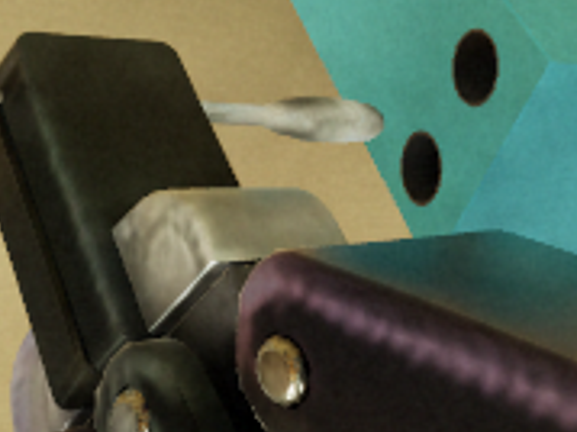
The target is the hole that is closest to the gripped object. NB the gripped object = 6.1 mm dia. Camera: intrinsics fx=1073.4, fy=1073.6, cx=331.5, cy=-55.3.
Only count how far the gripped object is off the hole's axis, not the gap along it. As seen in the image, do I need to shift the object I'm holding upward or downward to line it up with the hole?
downward
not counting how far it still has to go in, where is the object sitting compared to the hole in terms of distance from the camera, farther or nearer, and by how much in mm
farther, 1.7 mm
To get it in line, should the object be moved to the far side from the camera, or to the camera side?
To the camera side, 1.7 mm.
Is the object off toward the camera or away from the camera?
away from the camera
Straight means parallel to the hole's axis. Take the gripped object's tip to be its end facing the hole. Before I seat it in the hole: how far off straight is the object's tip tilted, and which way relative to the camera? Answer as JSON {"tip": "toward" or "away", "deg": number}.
{"tip": "away", "deg": 15}
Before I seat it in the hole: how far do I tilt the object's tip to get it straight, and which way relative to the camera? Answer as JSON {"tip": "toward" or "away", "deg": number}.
{"tip": "toward", "deg": 15}
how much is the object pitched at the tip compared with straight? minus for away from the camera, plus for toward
-15°
